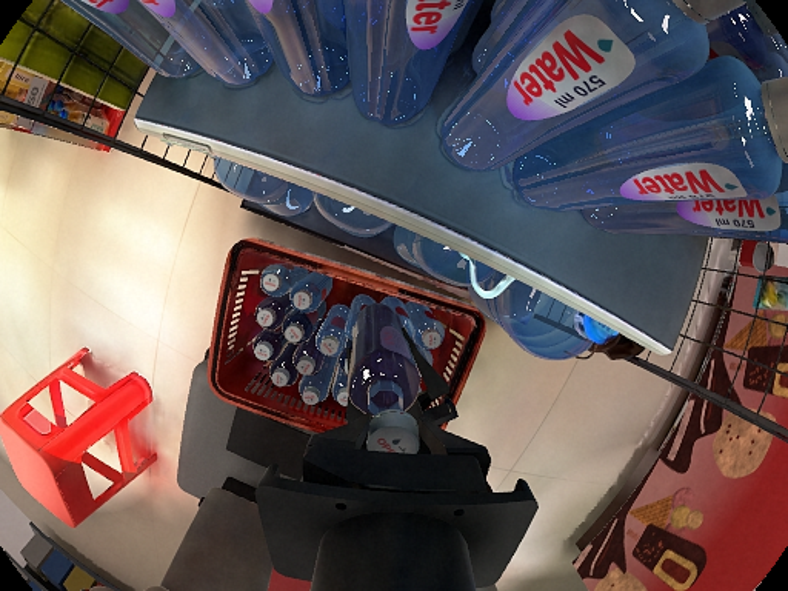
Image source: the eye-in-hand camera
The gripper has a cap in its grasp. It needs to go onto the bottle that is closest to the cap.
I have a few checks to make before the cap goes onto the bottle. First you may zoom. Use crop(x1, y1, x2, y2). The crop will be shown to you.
crop(310, 360, 470, 520)
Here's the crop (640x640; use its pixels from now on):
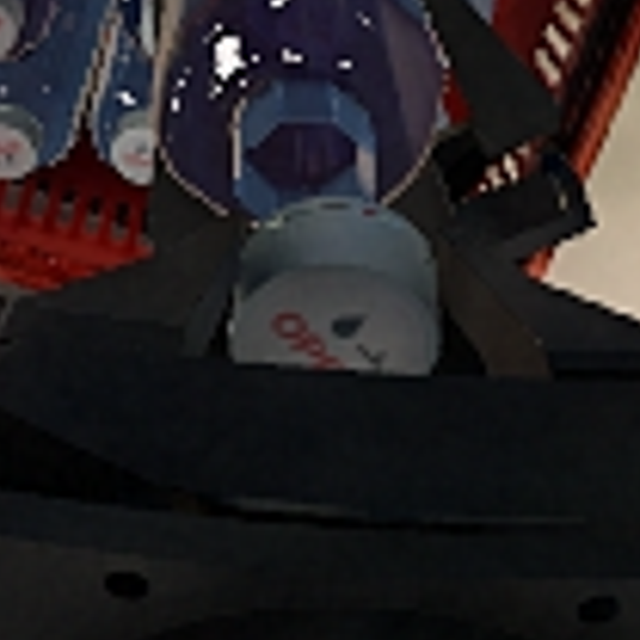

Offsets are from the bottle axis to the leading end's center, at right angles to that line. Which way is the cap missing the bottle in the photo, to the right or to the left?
It's missing it to the right.

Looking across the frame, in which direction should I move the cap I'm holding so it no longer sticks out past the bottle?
To the left.

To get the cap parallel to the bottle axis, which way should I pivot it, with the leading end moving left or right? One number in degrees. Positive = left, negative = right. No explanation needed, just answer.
5

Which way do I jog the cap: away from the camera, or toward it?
toward

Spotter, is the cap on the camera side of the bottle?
No
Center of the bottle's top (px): (305, 176)
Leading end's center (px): (336, 278)
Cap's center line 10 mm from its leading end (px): (335, 313)
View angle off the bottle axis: 30 deg
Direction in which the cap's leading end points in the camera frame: [0.01, -0.17, 0.99]
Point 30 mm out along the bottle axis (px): (315, 267)
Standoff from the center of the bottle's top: 29.2 mm
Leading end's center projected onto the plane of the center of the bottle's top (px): (324, 190)
